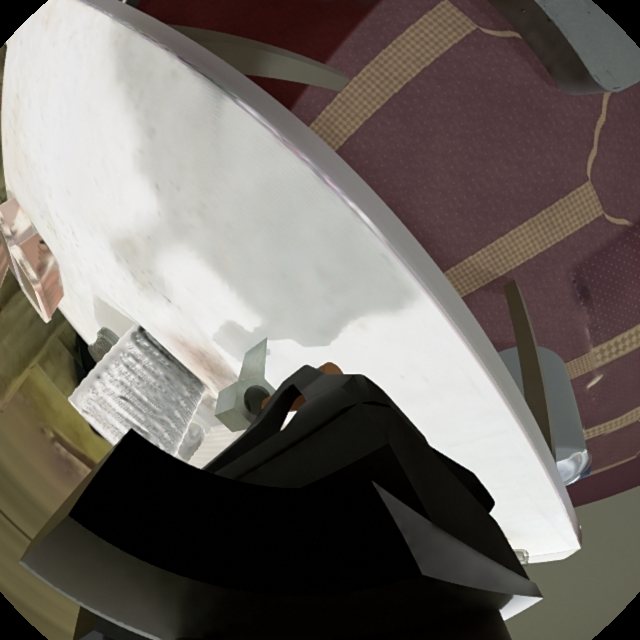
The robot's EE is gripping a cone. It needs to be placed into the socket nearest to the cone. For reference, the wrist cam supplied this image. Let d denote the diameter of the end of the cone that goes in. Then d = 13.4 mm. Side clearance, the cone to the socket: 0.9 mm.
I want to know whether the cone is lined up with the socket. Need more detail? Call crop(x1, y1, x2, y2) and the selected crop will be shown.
crop(220, 350, 320, 450)
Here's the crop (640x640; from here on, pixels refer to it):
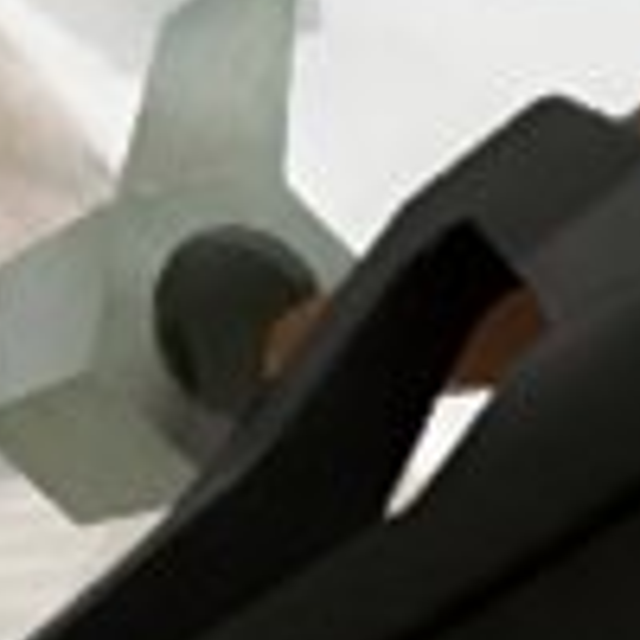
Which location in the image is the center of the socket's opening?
x=243, y=322
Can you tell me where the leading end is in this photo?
x=295, y=368
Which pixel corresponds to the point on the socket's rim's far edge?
x=324, y=294
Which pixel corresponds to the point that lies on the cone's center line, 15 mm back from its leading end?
x=446, y=316
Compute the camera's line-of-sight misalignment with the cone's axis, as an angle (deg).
46.2
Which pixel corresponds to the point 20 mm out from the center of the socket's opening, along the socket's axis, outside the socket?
x=382, y=267
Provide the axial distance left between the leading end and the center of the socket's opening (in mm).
5
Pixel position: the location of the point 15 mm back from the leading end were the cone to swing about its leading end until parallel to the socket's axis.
x=404, y=330
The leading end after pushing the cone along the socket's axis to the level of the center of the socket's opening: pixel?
x=263, y=379
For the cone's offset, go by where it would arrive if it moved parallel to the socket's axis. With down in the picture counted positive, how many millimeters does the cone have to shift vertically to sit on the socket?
-4 mm
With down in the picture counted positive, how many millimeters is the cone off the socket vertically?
4 mm
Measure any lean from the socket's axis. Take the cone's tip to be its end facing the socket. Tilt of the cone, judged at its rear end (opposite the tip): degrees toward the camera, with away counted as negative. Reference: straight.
-15.4°
